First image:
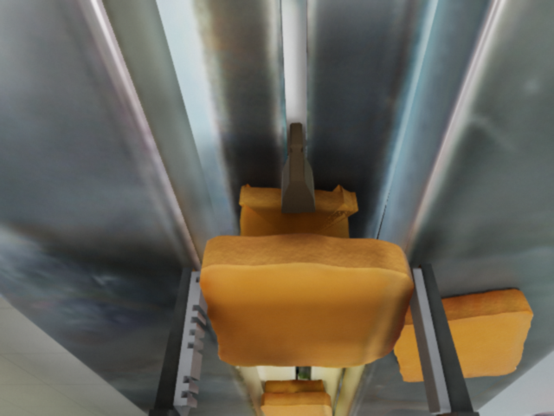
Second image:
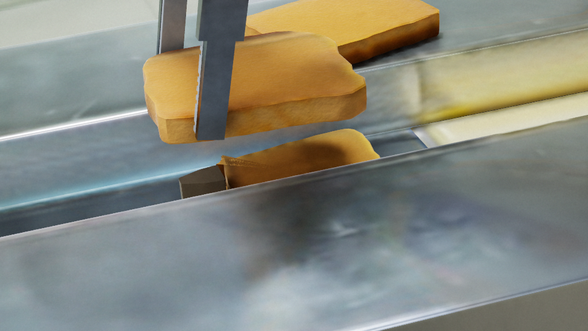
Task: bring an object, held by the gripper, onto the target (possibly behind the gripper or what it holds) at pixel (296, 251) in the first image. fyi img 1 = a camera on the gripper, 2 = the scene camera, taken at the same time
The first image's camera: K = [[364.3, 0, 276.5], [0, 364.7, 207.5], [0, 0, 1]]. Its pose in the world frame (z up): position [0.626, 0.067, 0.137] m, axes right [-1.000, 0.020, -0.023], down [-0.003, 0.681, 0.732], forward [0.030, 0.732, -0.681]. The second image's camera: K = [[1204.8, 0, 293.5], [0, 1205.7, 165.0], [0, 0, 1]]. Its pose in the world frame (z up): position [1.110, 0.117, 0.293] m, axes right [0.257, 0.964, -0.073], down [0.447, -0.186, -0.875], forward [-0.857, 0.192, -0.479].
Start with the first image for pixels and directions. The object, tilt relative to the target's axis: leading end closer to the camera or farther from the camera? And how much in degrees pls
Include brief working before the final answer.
If it were straight, the object would be seen about 61° from end-on
It's seen about 62° from end-on
Its rear end leans 62 - 61 = 1° farther from the camera, so its leading end points closer to the camera
Answer: 1 degree closer
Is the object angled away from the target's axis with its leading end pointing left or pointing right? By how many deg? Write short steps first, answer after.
Leading end at [304, 298]
10 mm back along its center line: [305, 320]
If it were straight, that would be at [305, 320]
The difference has a component of 0.1 px right
At about 2.42 px/mm, that's 0.1 / 2.42 = 0.0 mm
Its rear end leans asin(0.0 / 10) = 0° that way
Answer: 0 degrees
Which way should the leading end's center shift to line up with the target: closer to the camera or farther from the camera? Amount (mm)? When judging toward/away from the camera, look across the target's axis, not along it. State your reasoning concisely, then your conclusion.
The first image: leading end at [304, 298], target at [296, 251]
The second image: leading end at [249, 96], target at [303, 169]
Let g be the gap along the axis, d the offset away from the first image's camera, and s the offset to the right in the first image
s ≈ 3.3 mm
In the first image it looks 20.4 mm out along the axis: 0.81 g + 0.59 d - 0.01 s = 20.4
In the second image it looks -22.2 mm across the axis (right is positive): 0.96 d - 0.27 s = -22.2
Solving: g = 41.4 mm, d = -22.2 mm
Answer: 22.2 mm farther
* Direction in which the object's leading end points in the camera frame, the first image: [0.02, -0.74, 0.67]
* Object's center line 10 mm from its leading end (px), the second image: [247, 76]
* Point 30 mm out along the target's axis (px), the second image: [299, 112]
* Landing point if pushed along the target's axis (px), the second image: [257, 175]
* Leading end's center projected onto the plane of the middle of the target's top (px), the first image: [302, 225]
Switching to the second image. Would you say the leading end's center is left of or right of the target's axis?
Left
